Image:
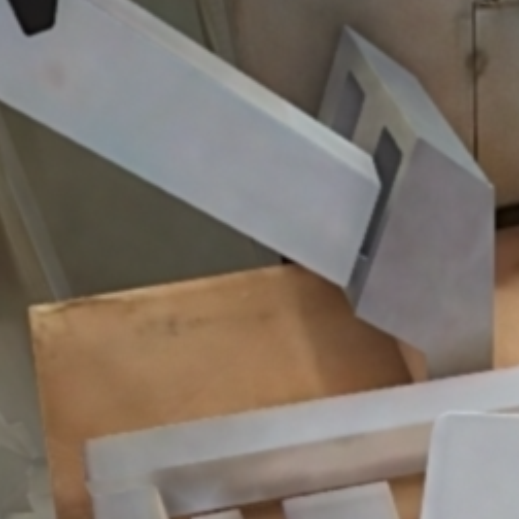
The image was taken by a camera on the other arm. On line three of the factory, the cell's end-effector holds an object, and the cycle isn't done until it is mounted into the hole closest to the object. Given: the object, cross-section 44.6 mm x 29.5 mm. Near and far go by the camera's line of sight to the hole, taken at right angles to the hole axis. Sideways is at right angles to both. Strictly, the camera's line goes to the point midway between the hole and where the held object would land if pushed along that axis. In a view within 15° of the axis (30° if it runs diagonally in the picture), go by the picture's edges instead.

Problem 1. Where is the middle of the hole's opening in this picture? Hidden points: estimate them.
(371, 203)
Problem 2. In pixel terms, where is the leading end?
(359, 225)
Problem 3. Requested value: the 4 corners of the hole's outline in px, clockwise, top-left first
(384, 123), (403, 154), (360, 279), (343, 245)
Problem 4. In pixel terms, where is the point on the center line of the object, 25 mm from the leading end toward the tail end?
(310, 195)
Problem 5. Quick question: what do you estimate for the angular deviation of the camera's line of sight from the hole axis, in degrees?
70°
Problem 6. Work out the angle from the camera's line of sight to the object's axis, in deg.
75°
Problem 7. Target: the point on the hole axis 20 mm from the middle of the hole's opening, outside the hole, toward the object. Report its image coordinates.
(333, 179)
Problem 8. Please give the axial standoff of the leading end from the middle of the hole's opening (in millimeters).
1.7 mm
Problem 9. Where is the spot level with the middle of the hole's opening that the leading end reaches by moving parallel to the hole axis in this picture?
(362, 227)
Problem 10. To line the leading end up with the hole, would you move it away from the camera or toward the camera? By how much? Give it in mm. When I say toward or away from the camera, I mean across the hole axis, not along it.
Hard to tell from this view: probably between 5.0 mm toward and 6.0 mm away. I'd look again from closer, or from another side.
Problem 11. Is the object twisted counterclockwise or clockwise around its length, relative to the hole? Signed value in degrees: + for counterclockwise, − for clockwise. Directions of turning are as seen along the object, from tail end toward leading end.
-5
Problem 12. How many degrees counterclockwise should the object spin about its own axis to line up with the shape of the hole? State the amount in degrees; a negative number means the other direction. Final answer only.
5
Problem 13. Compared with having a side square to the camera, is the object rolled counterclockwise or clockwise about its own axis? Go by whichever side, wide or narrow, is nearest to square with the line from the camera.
clockwise
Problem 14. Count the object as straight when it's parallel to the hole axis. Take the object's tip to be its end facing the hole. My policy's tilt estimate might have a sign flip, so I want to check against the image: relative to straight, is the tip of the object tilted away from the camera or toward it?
The tip is tilted toward the camera.
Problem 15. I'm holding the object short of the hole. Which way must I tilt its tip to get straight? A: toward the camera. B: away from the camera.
B
